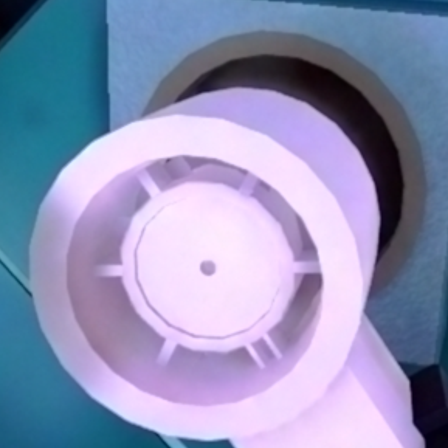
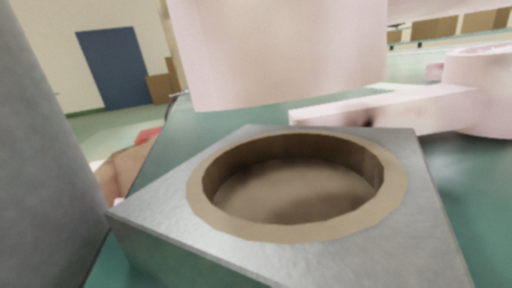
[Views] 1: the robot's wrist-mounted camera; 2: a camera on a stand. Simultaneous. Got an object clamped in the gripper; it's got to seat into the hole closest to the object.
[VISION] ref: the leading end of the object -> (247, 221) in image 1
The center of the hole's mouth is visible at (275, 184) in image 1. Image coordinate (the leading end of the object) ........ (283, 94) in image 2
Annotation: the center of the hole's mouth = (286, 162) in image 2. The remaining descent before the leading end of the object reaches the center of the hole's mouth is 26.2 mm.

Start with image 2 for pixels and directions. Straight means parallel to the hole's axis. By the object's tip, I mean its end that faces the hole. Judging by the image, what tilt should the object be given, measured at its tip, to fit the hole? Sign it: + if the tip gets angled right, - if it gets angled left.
-2°
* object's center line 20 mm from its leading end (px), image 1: (228, 244)
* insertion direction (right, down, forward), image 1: [0.20, -0.33, 0.92]
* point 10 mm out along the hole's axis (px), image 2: (283, 138)
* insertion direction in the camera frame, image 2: [0.14, 0.92, 0.37]
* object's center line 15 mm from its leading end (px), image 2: (277, 46)
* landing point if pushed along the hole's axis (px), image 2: (289, 162)
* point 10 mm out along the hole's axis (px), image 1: (264, 196)

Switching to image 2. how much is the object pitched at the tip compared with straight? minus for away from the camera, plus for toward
+6°

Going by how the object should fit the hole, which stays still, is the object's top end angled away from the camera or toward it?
The top end is angled 6 degrees away from the camera.
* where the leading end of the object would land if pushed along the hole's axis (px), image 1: (278, 189)
